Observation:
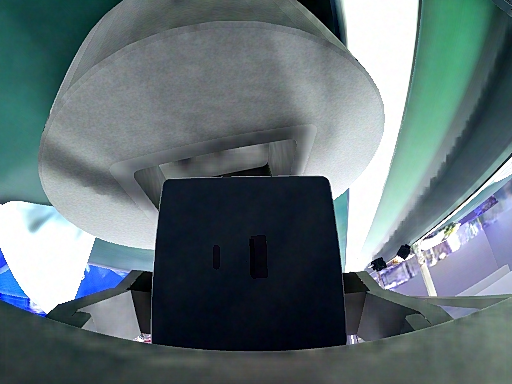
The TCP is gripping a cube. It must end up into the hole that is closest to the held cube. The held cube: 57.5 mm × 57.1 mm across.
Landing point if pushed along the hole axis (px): (243, 189)
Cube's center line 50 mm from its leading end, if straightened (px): (278, 323)
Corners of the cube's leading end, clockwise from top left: (165, 174), (326, 171), (299, 223), (196, 225)
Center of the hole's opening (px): (222, 194)
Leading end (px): (247, 204)
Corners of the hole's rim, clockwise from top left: (129, 171), (298, 137), (281, 208), (174, 231)

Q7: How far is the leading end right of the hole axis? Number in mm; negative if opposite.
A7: 9

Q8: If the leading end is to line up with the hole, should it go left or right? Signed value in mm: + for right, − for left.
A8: -9

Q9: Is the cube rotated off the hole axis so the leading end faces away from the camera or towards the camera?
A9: Towards

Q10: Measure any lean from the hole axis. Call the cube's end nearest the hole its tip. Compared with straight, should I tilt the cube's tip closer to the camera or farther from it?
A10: Farther from the camera.

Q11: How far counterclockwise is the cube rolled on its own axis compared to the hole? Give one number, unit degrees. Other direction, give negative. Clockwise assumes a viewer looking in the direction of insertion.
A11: 1

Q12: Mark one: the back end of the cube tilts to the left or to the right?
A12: left
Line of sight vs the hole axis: 62°
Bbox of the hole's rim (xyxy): [129, 137, 298, 231]

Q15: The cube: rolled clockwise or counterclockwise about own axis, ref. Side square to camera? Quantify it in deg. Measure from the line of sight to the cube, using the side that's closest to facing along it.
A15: Counterclockwise, 1°
